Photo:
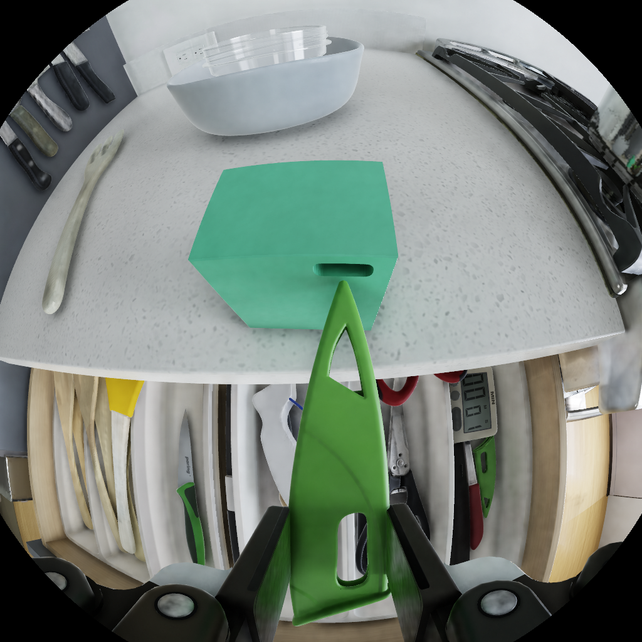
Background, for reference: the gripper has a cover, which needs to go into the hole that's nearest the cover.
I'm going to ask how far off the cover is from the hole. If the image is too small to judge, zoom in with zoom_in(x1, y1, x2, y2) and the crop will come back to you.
zoom_in(200, 160, 490, 450)
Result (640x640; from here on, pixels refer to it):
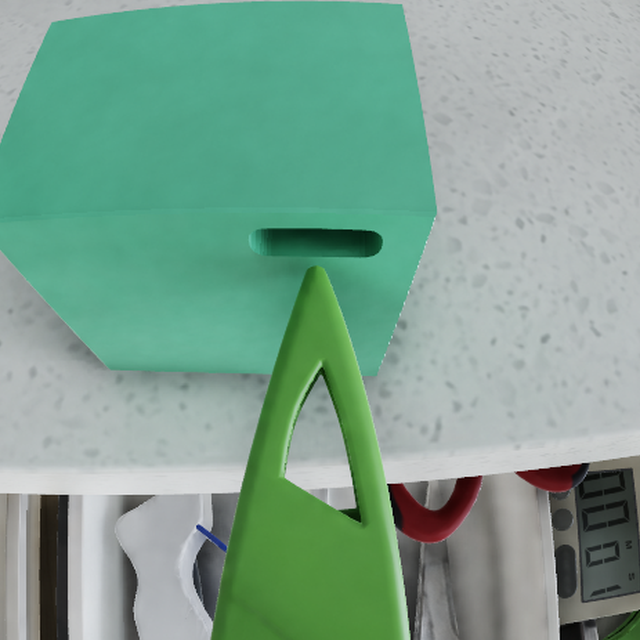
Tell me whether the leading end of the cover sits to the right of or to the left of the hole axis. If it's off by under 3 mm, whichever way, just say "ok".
ok
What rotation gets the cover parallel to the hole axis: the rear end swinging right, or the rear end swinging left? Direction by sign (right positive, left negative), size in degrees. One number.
+0.4
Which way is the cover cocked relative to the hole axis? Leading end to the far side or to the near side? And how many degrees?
Near side, 3.2°
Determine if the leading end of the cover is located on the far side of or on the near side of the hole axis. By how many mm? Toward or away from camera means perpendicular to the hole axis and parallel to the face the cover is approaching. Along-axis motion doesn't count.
Far side, 5.0 mm
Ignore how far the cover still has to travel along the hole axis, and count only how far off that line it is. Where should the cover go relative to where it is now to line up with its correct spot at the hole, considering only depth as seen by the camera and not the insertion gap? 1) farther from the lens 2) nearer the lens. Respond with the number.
2
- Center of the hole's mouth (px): (315, 243)
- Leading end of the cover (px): (316, 272)
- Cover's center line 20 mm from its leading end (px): (312, 434)
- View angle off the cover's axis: 64.6°
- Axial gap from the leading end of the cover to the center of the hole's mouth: 1.3 mm
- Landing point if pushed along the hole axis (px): (316, 263)
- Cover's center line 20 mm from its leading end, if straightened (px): (313, 432)
